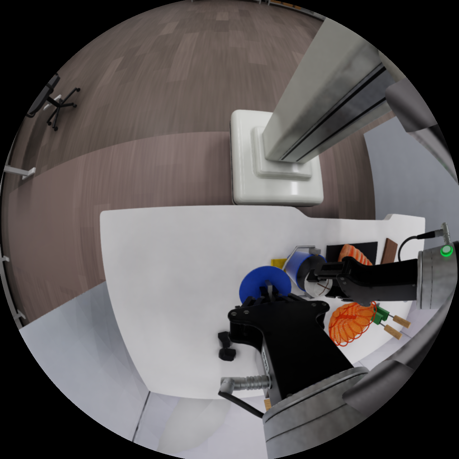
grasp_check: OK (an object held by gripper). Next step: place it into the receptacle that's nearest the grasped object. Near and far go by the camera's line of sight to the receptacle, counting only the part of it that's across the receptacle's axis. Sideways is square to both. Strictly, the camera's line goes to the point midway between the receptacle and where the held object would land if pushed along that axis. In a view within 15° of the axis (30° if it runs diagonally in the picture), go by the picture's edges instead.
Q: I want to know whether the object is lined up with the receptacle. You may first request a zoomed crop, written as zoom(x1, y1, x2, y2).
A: zoom(270, 220, 370, 320)
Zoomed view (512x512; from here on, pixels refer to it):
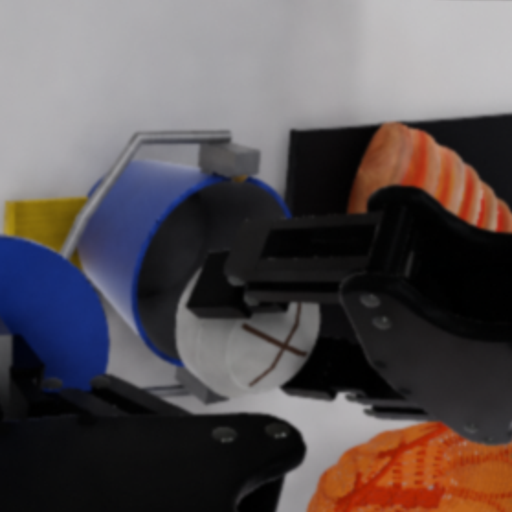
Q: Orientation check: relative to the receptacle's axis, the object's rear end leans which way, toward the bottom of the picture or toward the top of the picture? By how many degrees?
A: 1° down
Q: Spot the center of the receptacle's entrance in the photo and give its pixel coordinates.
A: (219, 274)
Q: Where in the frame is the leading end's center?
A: (224, 305)
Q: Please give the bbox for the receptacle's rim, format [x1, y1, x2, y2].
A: [136, 181, 292, 362]
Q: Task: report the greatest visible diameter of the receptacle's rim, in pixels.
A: 193
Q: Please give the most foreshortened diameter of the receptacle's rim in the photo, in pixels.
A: 143
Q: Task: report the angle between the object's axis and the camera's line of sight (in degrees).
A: 40
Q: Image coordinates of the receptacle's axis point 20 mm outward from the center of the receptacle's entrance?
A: (252, 293)
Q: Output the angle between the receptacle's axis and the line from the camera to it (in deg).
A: 38
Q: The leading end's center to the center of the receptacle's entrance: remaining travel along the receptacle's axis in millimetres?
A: 9.6 mm
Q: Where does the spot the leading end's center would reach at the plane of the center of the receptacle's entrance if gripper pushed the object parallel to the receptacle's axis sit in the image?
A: (209, 296)
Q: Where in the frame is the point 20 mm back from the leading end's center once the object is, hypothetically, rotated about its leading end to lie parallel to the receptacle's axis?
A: (258, 327)
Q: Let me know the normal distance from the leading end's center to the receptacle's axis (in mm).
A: 7.8
